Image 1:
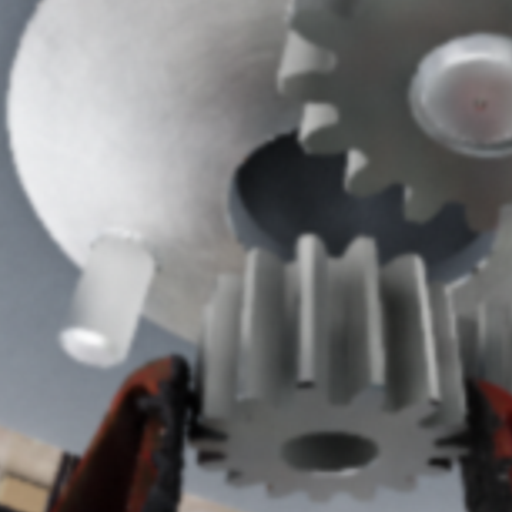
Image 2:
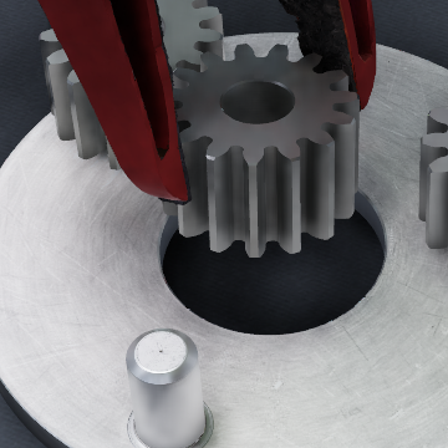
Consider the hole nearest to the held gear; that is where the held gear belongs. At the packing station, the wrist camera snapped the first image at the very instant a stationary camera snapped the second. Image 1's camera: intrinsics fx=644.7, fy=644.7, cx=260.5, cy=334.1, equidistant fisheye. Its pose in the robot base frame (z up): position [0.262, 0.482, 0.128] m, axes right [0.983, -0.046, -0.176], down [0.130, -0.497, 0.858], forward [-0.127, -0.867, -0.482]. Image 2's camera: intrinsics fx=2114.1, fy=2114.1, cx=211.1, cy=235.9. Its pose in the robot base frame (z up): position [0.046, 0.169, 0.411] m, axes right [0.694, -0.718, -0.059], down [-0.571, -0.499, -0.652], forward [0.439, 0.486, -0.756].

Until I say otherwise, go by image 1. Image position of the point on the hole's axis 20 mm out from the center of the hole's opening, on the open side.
[350, 317]

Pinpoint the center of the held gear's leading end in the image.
[327, 319]

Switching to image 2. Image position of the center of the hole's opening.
[271, 244]

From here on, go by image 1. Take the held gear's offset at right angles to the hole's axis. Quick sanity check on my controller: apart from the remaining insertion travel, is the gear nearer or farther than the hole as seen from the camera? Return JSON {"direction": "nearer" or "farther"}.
{"direction": "farther"}

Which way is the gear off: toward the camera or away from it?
Away from the camera, 1 mm.

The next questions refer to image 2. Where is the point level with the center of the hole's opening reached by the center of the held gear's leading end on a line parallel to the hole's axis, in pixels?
[263, 256]

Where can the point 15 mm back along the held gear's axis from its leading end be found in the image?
[258, 139]

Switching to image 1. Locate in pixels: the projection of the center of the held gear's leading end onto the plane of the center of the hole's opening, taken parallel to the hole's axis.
[340, 226]

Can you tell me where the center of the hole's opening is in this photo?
[361, 226]

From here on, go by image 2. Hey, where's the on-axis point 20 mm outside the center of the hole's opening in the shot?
[268, 184]

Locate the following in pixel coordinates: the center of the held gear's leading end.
[259, 194]

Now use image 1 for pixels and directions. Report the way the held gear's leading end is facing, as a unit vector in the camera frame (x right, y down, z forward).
[0.05, -0.82, 0.57]

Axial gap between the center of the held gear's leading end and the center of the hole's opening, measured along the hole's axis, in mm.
21 mm

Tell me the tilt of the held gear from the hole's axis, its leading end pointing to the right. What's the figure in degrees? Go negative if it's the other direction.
-7

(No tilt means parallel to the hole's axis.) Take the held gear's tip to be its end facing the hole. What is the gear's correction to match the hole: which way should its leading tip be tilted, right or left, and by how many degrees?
Right, 7 degrees

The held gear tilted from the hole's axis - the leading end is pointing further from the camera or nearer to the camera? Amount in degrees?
further, 5 deg

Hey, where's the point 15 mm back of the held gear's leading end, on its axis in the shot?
[328, 396]
